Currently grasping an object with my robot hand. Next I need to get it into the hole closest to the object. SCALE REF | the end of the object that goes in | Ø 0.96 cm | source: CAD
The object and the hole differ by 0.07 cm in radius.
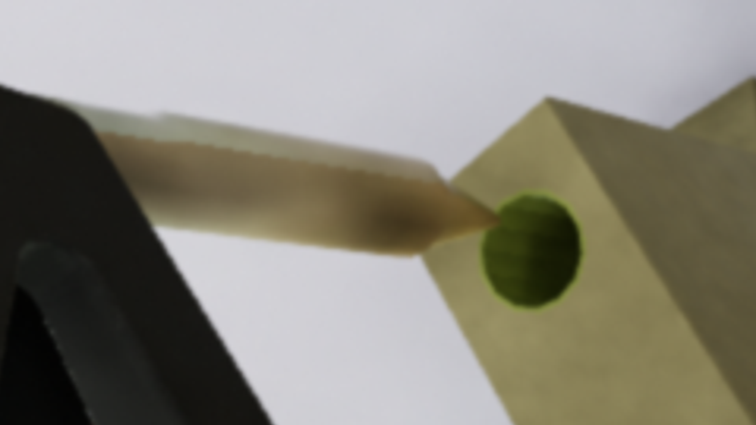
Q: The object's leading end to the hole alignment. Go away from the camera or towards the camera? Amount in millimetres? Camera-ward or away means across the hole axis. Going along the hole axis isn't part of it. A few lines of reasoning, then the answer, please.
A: Leading end at (496, 220), hole at (530, 251)
Gap along the axis ≈ 0.8 mm
Pushed straight in, it lands at (501, 221)
Its miss has a component of 33.6 px away from the camera
Scale that way ≈ 8.94 px/mm
Offset = 33.6 / 8.94 = 3.8 mm
Final answer: towards, 3.8 mm
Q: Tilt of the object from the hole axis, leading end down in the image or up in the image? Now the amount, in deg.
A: up, 1°
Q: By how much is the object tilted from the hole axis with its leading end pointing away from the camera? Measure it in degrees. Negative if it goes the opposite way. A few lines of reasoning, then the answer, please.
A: If it were straight, the object would be seen about 35° from end-on
It's seen about 38° from end-on
Its back end leans 38 - 35 = 3° away from the camera, so its leading end points towards the camera
Final answer: -3
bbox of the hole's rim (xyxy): [482, 195, 580, 307]
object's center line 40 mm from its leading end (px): (195, 175)
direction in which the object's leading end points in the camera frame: [0.79, 0.13, 0.60]
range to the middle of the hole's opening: 18.0 cm
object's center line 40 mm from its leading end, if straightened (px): (216, 166)
